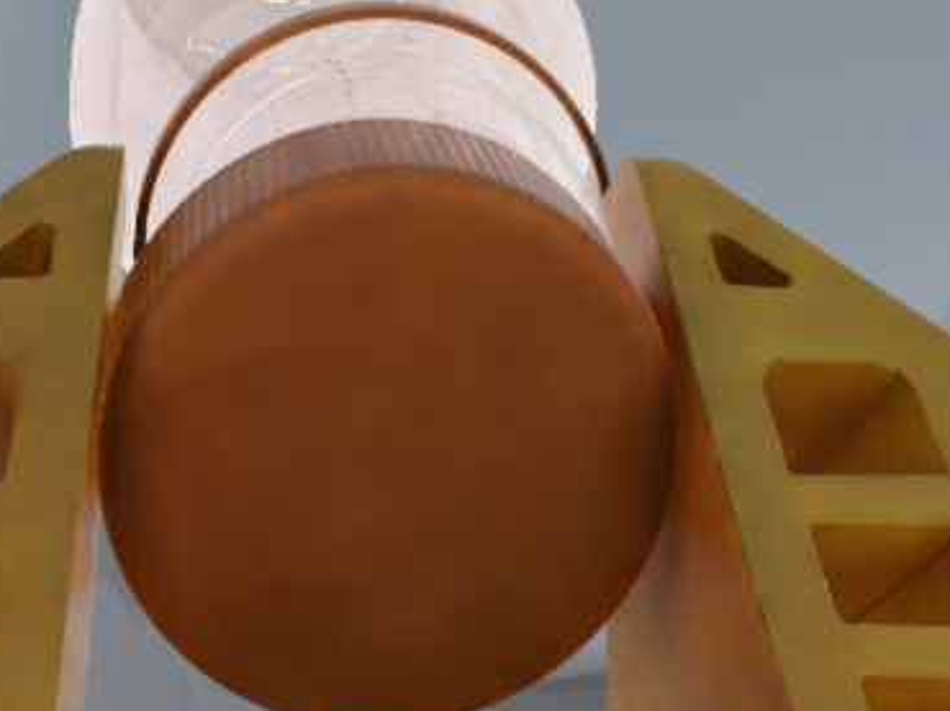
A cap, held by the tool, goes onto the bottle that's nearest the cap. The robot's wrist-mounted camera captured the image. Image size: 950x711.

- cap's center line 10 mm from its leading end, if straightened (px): (390, 442)
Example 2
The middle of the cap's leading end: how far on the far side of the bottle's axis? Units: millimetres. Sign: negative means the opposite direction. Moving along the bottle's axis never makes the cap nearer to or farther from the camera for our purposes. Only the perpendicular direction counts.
4.3
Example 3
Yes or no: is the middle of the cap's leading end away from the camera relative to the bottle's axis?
yes
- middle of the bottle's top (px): (396, 301)
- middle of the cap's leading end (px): (375, 382)
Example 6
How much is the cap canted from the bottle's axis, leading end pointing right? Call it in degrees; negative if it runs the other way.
-0.5
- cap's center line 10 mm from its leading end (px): (390, 438)
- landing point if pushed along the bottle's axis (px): (371, 363)
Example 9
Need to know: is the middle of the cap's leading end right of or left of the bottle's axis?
left
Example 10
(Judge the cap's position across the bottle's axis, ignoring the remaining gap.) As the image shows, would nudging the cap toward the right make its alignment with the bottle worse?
No
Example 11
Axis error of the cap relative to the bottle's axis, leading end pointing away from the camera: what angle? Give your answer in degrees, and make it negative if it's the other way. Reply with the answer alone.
1.4
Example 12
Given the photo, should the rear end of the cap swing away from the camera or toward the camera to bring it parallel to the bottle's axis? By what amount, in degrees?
away, 1.4°
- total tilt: 1.5°
